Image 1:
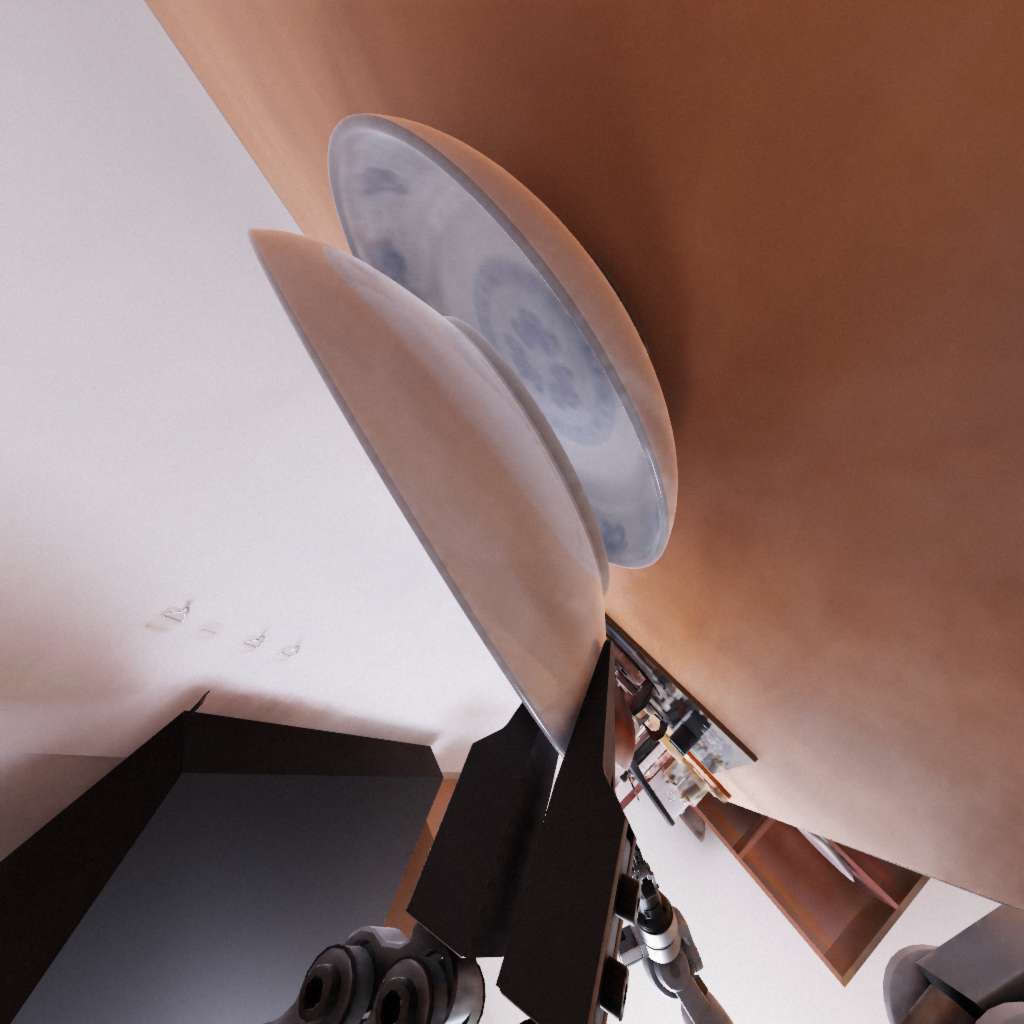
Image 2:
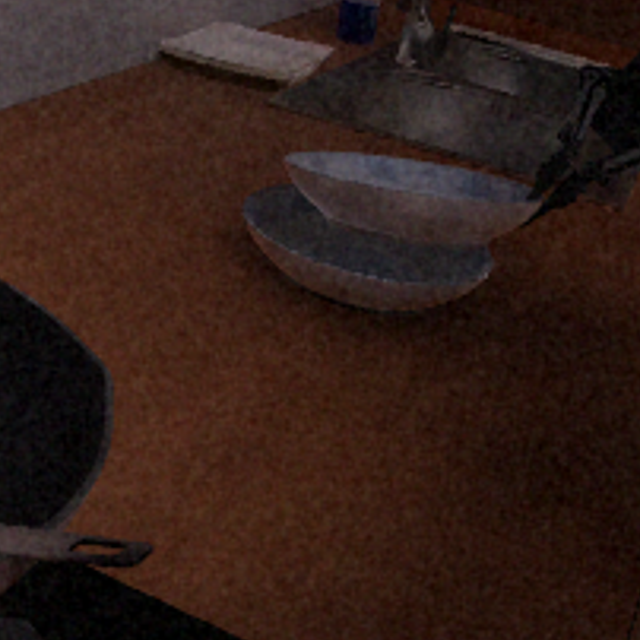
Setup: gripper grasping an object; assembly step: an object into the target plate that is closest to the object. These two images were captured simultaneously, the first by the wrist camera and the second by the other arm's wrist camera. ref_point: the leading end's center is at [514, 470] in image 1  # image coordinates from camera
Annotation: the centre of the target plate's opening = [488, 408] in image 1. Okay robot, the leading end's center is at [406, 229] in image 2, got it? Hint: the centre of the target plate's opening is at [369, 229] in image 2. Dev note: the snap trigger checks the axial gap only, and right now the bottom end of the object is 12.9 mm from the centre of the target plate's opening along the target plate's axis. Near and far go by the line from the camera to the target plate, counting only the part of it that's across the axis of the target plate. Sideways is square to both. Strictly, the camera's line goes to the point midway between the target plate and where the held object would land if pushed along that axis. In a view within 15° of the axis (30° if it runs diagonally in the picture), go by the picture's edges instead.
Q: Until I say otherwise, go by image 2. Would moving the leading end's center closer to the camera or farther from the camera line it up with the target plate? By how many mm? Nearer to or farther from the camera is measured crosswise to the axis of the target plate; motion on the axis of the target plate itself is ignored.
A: Farther, 17.3 mm
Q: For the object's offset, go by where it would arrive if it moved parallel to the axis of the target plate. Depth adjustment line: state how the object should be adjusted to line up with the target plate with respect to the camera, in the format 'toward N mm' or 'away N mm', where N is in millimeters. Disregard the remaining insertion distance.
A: away 17.3 mm
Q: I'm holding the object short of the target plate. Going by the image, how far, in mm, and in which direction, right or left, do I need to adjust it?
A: 28.8 mm, left
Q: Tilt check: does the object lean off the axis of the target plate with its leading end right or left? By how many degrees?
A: Right, 5°
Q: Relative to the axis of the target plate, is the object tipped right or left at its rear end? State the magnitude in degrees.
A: Left, 5°
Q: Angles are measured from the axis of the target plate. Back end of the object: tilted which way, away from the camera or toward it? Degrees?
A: Away from the camera, 9°
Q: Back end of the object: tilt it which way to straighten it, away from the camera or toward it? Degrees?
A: Toward the camera, 9°
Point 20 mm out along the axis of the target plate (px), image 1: [456, 435]
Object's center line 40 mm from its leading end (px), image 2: [413, 176]
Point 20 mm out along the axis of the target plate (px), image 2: [374, 205]
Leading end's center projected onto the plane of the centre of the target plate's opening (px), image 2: [403, 245]
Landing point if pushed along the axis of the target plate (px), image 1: [536, 451]
